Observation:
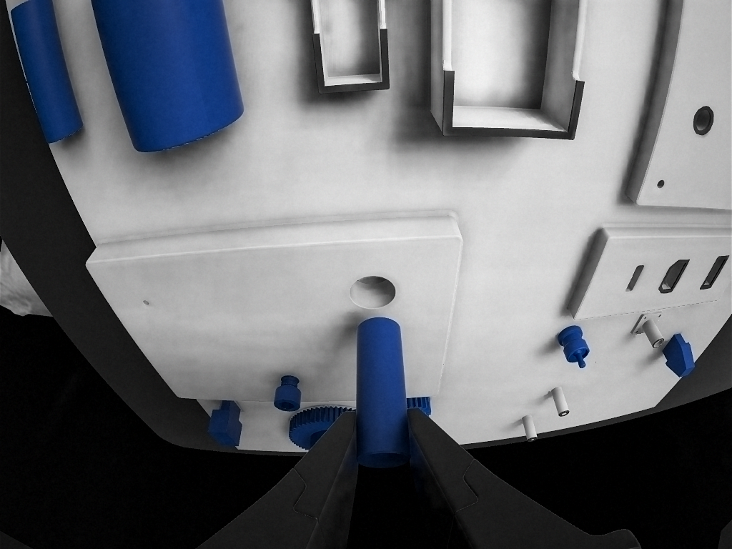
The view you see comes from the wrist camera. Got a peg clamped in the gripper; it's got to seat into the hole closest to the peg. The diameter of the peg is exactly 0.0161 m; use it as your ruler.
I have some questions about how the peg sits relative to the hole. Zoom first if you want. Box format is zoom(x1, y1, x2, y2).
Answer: zoom(190, 240, 450, 500)
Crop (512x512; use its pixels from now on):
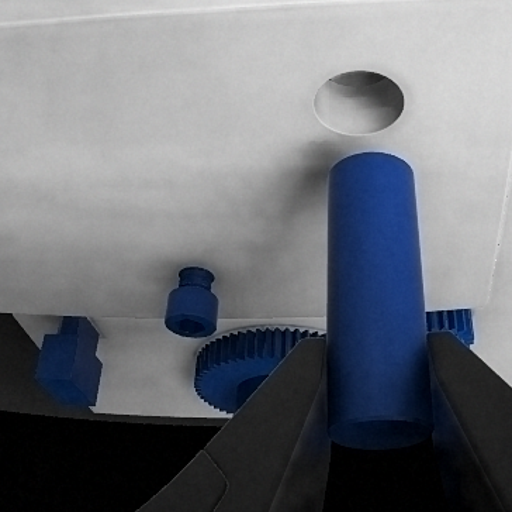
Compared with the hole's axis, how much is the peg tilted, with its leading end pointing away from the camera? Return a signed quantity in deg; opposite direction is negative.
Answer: -2
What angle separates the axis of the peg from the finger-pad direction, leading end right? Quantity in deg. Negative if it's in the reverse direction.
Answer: +1
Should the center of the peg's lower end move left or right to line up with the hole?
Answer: Left
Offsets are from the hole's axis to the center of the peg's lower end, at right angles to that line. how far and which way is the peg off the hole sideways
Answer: 2 mm right
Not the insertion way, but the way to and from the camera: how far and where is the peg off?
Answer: 9 mm too far from the camera
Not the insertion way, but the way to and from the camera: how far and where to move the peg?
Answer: 9 mm closer to the camera
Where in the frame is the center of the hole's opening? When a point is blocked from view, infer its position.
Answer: (358, 104)
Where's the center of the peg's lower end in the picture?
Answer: (370, 177)
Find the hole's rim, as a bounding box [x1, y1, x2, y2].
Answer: [314, 71, 403, 135]
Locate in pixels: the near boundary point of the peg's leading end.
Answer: (369, 149)
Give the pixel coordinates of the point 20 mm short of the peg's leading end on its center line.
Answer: (374, 270)
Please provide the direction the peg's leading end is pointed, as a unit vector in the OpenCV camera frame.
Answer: [-0.01, -0.69, 0.72]
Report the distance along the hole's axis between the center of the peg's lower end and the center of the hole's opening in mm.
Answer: 11 mm
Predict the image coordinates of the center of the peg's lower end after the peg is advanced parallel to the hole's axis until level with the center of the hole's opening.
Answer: (368, 135)
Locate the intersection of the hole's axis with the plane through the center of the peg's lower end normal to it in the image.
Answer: (360, 146)
